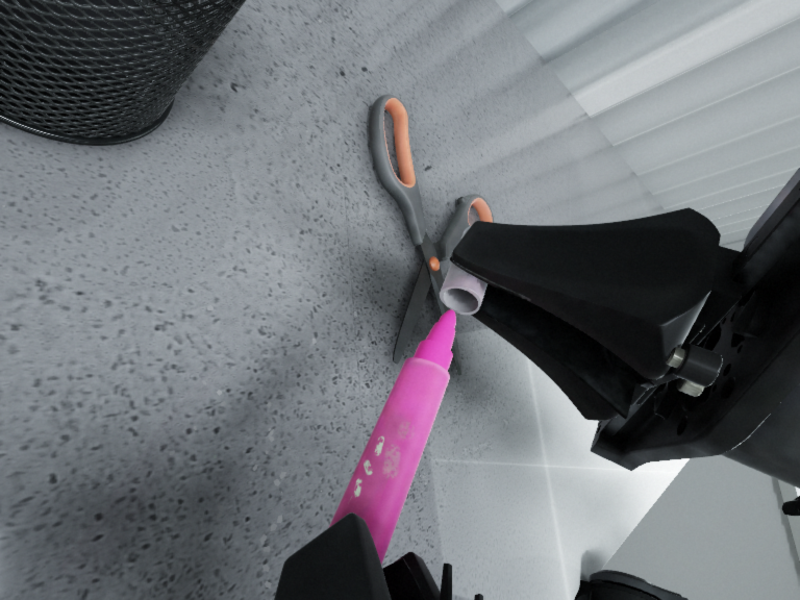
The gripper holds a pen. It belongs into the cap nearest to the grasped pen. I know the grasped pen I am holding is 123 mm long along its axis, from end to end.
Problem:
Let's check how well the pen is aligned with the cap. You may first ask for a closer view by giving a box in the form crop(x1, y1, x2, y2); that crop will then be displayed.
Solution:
crop(400, 260, 510, 370)
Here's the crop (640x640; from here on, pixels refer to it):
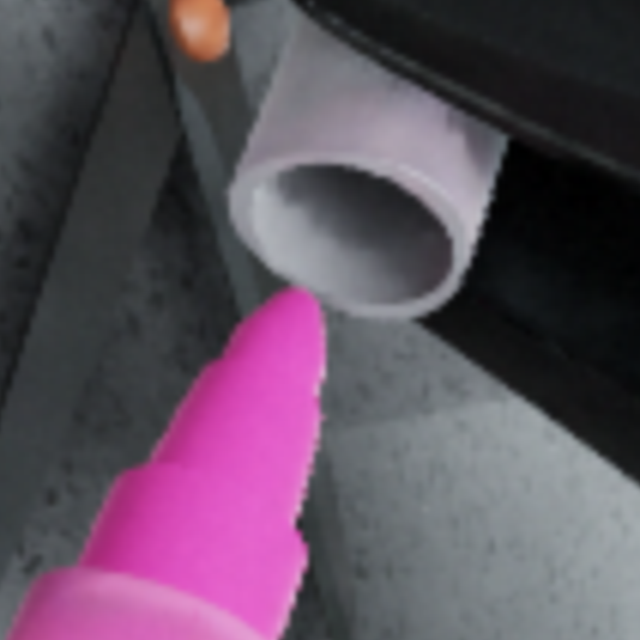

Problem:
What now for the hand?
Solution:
It's lined up and straight, so slide it straight in.
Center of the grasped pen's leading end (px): (302, 294)
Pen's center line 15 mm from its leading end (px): (219, 497)
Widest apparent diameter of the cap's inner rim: 210 px
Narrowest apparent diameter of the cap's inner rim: 129 px
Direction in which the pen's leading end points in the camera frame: [0.38, -0.74, 0.55]
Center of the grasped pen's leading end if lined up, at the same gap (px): (333, 286)
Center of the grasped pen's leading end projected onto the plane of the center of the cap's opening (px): (320, 243)
